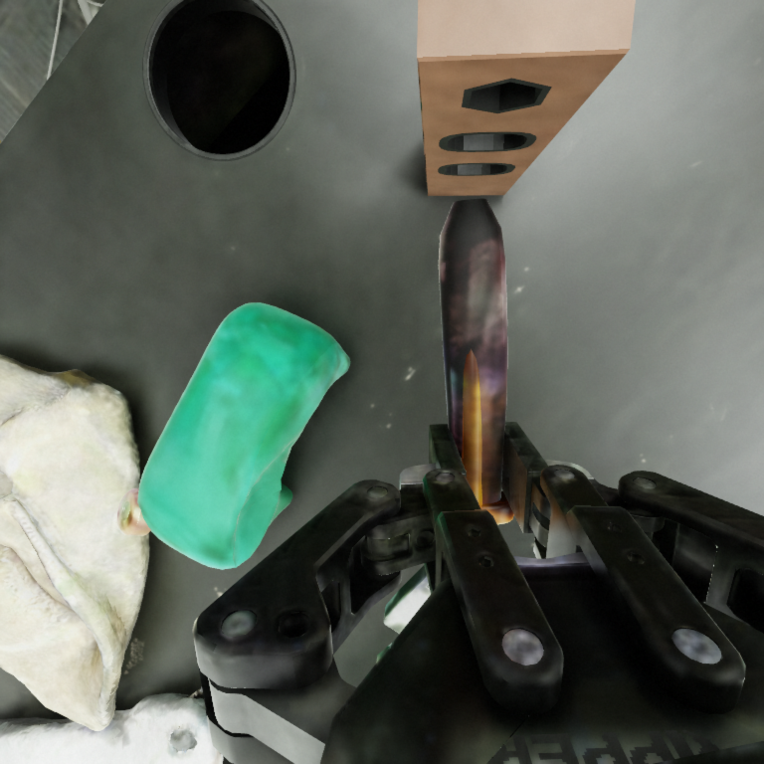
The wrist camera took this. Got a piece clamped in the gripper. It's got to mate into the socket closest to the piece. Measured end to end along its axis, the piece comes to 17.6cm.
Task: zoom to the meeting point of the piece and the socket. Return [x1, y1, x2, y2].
[300, 40, 630, 370]
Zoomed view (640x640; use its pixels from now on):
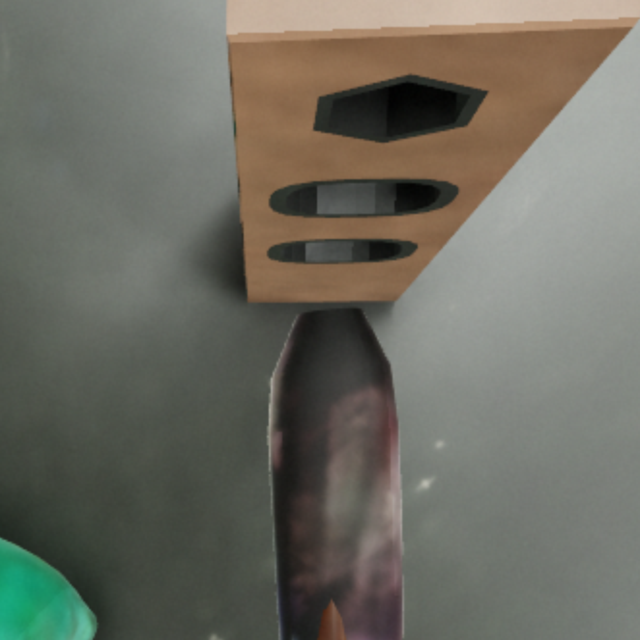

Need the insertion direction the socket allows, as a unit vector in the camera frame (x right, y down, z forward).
[0.01, -0.98, -0.22]

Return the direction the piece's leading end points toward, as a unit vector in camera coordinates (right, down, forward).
[-0.03, -0.99, -0.16]

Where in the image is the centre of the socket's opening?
(361, 199)

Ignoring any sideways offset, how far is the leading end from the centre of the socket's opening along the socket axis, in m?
0.0163 m

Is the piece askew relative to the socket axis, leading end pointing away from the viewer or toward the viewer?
Away

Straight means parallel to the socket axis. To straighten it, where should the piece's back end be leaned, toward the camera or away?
It should be leaned away from the camera.

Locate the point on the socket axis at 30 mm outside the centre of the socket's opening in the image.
(350, 396)

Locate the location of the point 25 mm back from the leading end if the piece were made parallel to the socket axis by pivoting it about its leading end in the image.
(322, 466)

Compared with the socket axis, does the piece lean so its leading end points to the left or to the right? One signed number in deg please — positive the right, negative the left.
-3

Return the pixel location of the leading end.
(329, 313)

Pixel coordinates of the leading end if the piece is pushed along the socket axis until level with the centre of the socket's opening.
(334, 206)
